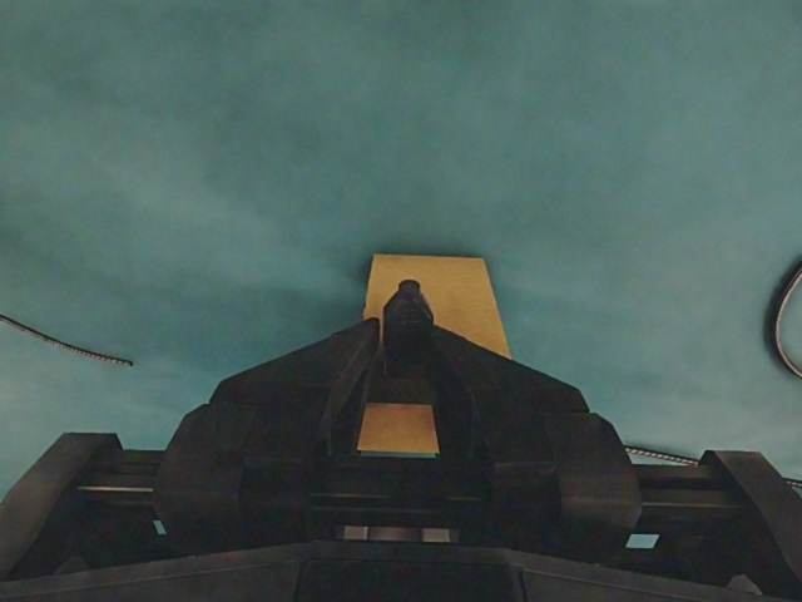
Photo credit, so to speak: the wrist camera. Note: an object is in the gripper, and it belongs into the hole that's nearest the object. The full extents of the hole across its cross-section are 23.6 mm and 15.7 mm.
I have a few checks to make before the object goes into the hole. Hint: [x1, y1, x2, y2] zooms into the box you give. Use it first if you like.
[340, 260, 490, 410]
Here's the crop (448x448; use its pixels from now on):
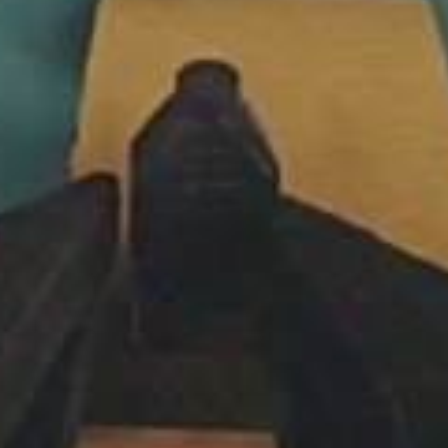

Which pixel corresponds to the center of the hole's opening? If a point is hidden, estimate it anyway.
(220,314)

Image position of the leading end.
(198,291)

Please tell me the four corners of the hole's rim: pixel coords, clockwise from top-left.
(137,271), (304,278), (310,360), (130,352)

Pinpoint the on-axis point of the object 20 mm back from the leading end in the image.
(203,176)

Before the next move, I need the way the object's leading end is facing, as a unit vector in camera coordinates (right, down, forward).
[-0.03, 0.80, 0.60]

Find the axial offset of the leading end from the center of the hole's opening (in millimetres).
3.6

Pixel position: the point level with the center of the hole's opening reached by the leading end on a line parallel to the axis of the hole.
(197,311)

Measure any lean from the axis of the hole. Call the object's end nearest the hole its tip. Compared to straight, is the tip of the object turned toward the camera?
No

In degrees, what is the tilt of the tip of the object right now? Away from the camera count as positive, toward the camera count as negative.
+2°

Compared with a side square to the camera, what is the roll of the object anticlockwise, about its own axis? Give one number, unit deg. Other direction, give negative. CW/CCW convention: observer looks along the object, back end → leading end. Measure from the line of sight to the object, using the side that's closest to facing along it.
+11

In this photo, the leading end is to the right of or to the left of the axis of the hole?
left

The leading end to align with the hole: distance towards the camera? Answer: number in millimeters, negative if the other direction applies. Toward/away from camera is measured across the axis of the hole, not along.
+0.2

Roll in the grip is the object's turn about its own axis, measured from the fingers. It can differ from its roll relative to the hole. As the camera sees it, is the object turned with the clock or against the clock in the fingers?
against

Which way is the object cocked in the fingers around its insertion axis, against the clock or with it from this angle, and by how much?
Against the clock, 10°

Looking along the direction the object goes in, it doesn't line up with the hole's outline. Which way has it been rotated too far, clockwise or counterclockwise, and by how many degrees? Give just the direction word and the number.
counterclockwise 10
